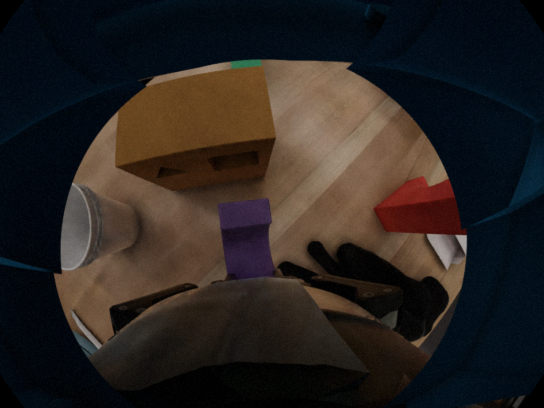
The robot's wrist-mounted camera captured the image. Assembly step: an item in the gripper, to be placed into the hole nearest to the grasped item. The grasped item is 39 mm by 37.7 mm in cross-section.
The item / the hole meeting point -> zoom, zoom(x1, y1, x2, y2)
zoom(120, 110, 310, 300)
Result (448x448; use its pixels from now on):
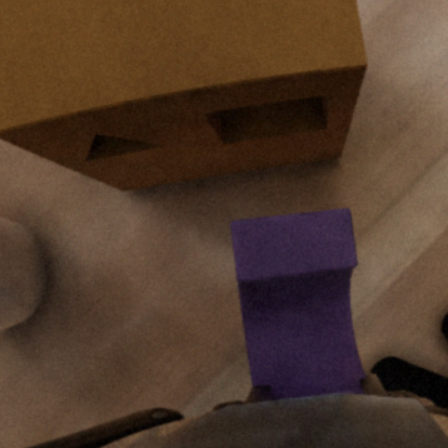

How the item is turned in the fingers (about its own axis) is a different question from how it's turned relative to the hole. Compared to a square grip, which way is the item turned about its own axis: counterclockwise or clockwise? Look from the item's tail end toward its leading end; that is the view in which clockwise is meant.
Clockwise

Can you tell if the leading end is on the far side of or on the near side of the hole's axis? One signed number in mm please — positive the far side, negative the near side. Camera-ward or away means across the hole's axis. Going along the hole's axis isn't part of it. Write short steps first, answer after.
Leading end at (285, 220), hole at (271, 121)
Gap along the axis ≈ 33.4 mm
Pushed straight in, it lands at (273, 126)
Its miss has a component of 4.7 px to the far side
Scale that way ≈ 0.79 px/mm
Offset = 4.7 / 0.79 = 5.9 mm
=> 5.9

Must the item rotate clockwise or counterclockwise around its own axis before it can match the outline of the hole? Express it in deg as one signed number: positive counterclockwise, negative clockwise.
8

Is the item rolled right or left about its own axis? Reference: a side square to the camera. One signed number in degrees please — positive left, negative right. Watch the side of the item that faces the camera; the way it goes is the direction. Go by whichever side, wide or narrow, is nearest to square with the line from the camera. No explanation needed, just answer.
-6

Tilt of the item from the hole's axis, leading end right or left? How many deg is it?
Right, 1°

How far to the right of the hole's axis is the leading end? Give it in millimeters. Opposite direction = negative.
0.5
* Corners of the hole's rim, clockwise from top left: (202, 113), (330, 95), (326, 129), (224, 144)
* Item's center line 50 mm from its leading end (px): (305, 365)
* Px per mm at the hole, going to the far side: 0.8
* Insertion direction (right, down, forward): [-0.15, -0.99, 0.07]
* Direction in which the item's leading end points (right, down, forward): [-0.13, -0.99, 0.08]
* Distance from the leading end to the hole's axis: 5.9 mm
